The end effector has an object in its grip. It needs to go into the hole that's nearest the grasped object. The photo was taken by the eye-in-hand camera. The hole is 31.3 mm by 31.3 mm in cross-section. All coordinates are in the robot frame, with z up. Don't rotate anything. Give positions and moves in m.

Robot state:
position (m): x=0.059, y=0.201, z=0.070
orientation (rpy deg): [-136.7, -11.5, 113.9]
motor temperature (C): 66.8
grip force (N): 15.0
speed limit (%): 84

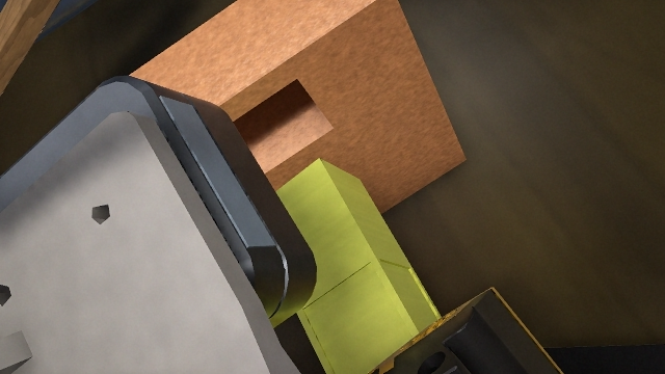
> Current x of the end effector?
0.059
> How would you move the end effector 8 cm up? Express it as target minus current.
x=0.000, y=0.000, z=0.080
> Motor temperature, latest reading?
66.8 C
